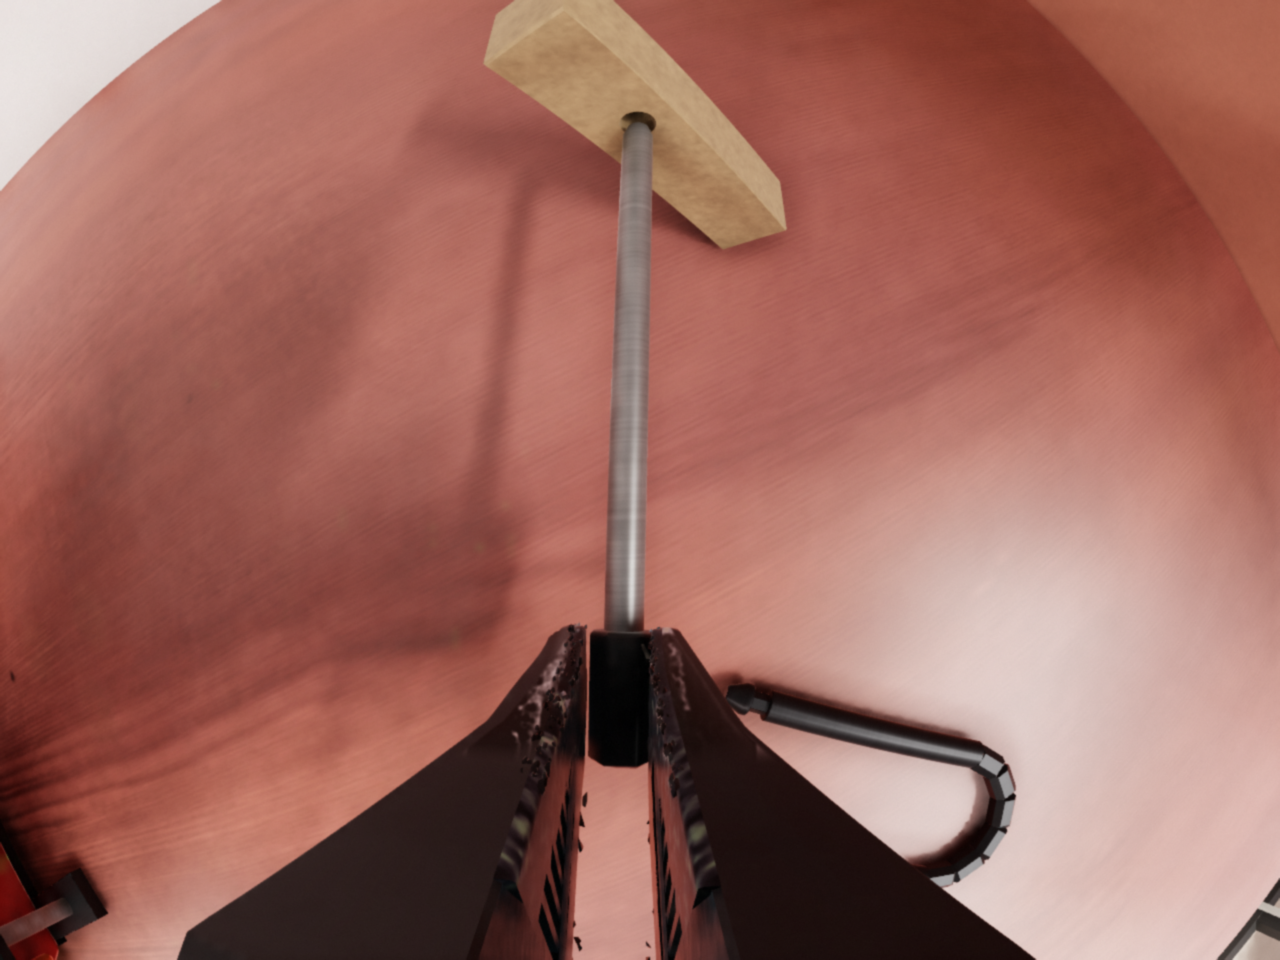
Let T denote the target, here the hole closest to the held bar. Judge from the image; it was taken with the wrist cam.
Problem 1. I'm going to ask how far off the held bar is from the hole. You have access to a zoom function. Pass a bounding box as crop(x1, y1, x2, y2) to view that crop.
crop(580, 70, 730, 220)
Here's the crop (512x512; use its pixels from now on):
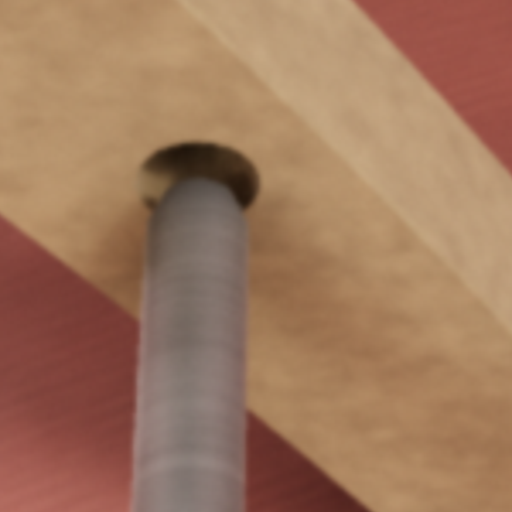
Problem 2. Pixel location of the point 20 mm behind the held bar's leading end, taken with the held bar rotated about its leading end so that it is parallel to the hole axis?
[198, 419]
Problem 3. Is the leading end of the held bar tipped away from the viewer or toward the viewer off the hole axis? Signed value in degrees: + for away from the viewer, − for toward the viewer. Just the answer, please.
1
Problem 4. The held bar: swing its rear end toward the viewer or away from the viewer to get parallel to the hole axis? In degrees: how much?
away, 1°
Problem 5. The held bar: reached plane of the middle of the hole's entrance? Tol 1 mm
yes
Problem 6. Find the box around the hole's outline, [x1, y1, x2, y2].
[134, 141, 260, 224]
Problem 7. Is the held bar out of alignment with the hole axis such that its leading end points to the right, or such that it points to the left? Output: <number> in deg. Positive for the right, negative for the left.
1
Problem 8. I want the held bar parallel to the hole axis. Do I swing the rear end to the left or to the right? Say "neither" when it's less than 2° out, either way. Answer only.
neither
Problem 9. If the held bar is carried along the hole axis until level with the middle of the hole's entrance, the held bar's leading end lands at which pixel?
[198, 199]
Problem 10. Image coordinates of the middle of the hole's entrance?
[197, 183]
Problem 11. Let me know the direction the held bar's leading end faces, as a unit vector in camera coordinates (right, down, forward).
[0.02, -0.98, 0.18]
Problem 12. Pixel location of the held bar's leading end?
[198, 201]
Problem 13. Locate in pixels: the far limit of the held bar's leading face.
[198, 229]
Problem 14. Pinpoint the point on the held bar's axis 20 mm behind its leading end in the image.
[191, 416]
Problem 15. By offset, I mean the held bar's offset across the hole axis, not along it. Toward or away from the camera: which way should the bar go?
Toward the camera
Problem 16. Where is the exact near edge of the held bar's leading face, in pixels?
[198, 171]
